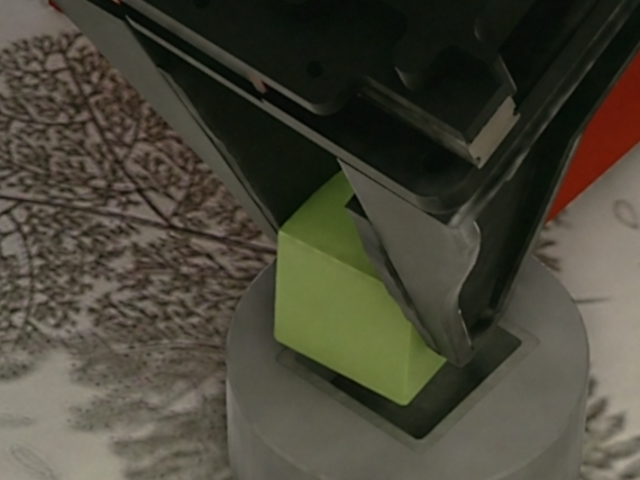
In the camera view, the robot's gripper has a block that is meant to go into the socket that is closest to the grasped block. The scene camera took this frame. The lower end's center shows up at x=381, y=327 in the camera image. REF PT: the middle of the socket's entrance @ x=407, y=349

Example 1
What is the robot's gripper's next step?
Tilt the block's back end 2° left and 3° towards the camera, pivoting on its lower end. Twist it 6° clockwise, as seen from its back end. Move the block 4.2 mm right and 3.2 mm towards the camera. Then push it straight in.
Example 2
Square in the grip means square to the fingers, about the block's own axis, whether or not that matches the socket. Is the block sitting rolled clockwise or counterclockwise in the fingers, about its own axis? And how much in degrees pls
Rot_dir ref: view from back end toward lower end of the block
counterclockwise, 7°
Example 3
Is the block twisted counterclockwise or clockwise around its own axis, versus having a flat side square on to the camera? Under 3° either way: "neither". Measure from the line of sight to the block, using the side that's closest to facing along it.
clockwise
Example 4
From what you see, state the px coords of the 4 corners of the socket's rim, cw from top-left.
x=290, y=357, x=396, y=261, x=524, y=342, x=419, y=442
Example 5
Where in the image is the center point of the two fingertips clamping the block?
x=420, y=231
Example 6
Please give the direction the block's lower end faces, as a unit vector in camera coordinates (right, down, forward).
[-0.04, 0.66, 0.75]
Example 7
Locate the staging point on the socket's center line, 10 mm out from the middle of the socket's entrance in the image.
x=408, y=308
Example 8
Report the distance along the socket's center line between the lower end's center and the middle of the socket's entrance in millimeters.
1.6 mm
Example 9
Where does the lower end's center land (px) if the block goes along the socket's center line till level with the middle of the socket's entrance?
x=381, y=333
